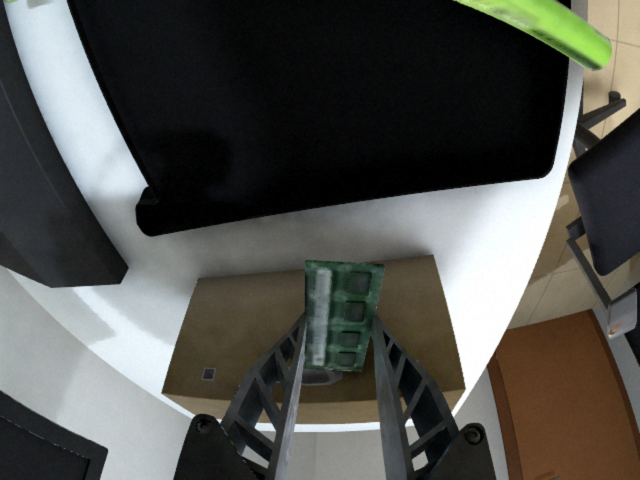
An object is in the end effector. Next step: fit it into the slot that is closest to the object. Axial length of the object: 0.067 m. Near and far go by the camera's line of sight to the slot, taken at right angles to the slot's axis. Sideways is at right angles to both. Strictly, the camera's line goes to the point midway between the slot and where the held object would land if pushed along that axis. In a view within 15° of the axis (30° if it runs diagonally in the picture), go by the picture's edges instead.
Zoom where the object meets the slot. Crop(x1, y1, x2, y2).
crop(240, 190, 500, 450)
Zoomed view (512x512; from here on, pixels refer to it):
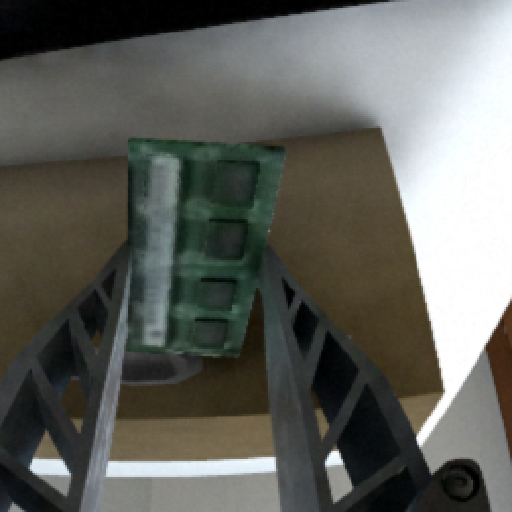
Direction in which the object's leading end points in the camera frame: [-0.04, 0.84, 0.54]
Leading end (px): [182, 354]

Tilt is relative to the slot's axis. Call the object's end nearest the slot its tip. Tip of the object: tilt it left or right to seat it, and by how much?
Right by 16°

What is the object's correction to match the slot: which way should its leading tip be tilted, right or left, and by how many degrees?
Right, 16 degrees
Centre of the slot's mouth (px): [123, 365]

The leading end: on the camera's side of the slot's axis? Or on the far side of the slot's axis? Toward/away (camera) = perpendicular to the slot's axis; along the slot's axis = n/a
Camera's side

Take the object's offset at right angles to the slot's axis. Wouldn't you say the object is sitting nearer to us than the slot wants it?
Yes
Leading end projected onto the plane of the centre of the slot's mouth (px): [186, 362]

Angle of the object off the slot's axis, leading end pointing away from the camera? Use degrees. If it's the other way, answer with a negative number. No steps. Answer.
-4

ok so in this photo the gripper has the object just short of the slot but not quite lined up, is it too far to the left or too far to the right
too far to the right

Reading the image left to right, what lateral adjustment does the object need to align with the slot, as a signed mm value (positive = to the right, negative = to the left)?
-15.0 mm
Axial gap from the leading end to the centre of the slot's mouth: 5.6 mm
